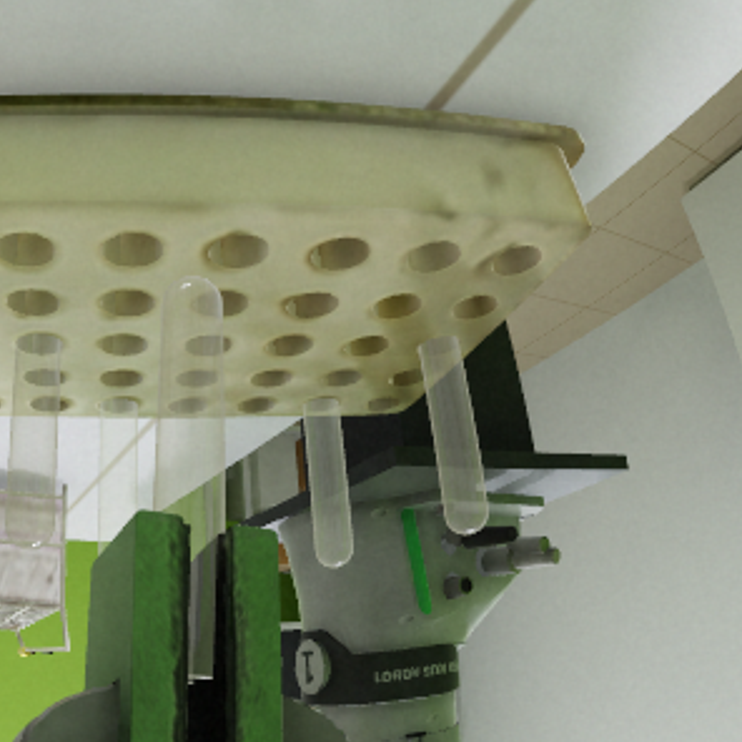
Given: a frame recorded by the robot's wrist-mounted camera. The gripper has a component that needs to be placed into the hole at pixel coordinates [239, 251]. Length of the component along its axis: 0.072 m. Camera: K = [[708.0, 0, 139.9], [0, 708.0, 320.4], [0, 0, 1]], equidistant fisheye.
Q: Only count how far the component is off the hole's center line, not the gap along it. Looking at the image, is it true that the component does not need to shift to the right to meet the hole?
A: No

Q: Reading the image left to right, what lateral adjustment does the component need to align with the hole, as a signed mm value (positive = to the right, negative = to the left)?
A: +9.4 mm

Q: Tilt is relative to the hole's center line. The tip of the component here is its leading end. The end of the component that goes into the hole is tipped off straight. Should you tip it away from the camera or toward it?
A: toward

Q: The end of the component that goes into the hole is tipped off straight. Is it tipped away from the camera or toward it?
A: away

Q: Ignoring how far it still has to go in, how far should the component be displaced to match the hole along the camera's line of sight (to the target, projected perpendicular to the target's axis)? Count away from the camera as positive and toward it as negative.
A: +2.5 mm

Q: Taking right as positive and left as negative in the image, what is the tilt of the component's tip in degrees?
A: 2°

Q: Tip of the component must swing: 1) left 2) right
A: 1

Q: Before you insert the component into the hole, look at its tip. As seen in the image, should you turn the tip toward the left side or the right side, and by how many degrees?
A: The left side, 2 degrees
